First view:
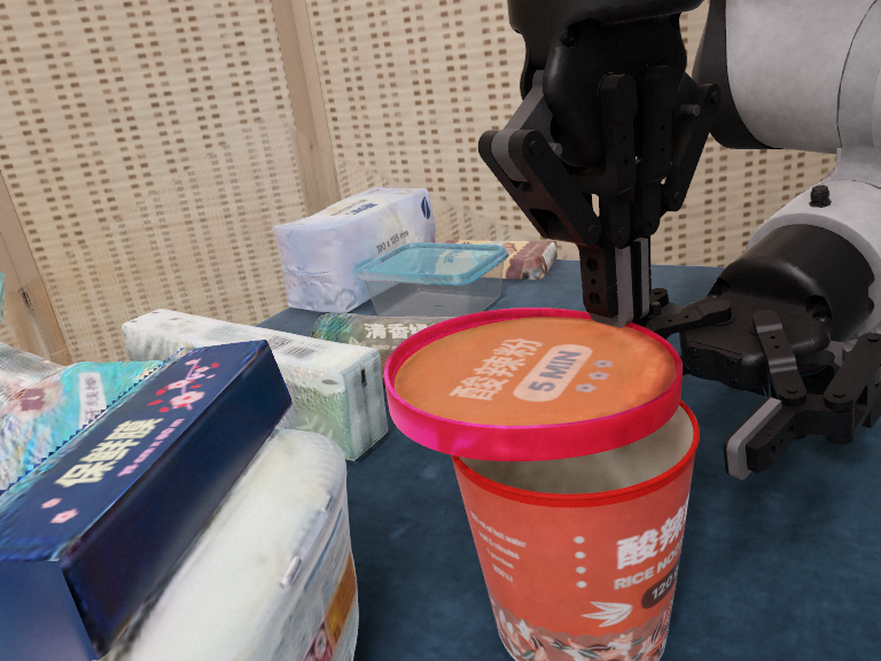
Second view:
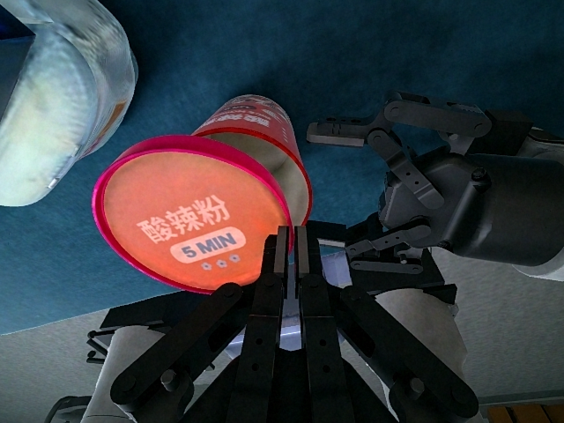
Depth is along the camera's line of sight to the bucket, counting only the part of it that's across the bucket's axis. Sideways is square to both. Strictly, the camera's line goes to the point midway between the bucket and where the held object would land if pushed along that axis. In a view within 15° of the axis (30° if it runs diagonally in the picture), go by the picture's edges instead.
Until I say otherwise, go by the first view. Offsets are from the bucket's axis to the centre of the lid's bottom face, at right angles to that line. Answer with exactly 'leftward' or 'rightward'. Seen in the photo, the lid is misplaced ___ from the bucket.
leftward
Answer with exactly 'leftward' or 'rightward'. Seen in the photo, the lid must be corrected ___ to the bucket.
rightward
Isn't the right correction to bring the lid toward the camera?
No
